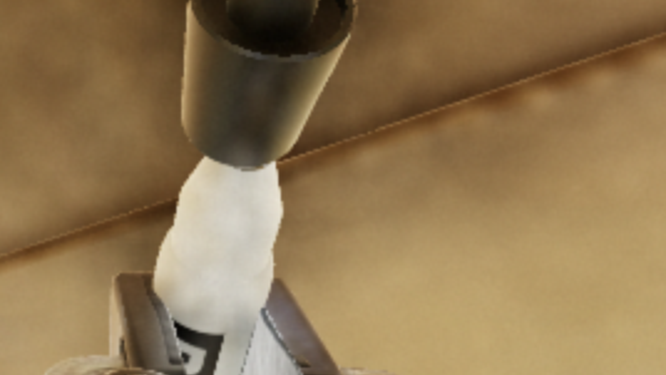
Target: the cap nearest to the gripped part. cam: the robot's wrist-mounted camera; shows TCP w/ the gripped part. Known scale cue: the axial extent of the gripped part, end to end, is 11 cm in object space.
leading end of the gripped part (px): [244, 150]
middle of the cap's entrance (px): [239, 122]
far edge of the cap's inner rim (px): [250, 82]
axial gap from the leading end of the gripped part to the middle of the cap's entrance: 3.5 mm
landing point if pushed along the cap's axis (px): [248, 134]
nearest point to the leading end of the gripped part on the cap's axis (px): [234, 138]

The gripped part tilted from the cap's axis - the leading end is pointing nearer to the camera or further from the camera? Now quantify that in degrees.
further, 11.2°

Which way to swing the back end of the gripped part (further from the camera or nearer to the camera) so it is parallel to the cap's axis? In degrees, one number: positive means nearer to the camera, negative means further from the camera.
-11.2

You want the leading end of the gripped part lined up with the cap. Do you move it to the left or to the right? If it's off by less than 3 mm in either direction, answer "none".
none

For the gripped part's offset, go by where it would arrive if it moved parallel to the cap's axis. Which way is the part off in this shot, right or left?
It's off to the right.

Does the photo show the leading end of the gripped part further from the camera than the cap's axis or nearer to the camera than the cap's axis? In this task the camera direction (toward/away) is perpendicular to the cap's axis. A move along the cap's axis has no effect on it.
nearer
